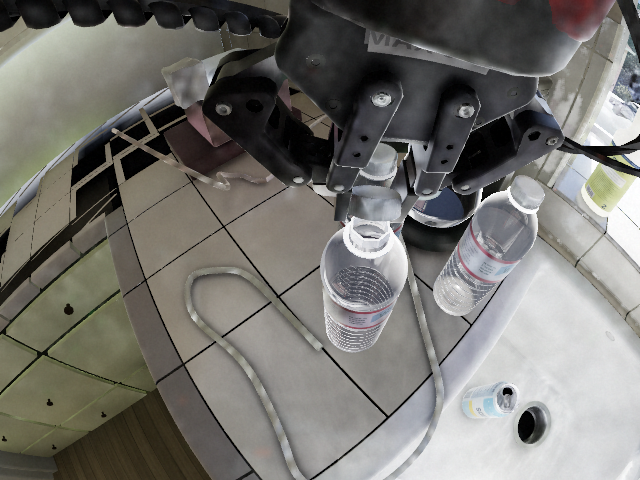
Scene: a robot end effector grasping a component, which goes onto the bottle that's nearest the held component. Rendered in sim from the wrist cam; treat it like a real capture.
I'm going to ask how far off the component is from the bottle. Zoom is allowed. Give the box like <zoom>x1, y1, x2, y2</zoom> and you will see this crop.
<zoom>330, 170, 440, 280</zoom>
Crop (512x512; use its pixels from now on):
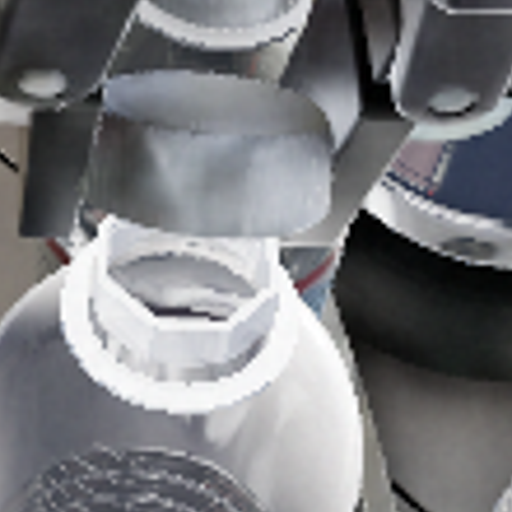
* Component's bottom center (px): [201, 193]
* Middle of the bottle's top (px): [188, 254]
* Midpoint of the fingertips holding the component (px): [174, 172]
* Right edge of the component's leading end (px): [327, 208]
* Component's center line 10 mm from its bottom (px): [209, 112]
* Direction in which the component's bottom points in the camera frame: [-0.02, 0.90, 0.43]
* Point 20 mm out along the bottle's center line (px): [204, 144]
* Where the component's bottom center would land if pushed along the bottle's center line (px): [192, 258]
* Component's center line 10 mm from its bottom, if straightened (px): [210, 134]

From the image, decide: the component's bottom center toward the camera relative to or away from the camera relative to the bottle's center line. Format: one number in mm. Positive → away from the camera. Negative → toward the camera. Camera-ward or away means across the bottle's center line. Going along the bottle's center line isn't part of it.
-0.5

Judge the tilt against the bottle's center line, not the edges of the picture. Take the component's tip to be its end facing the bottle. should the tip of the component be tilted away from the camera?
yes
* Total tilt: 29 degrees
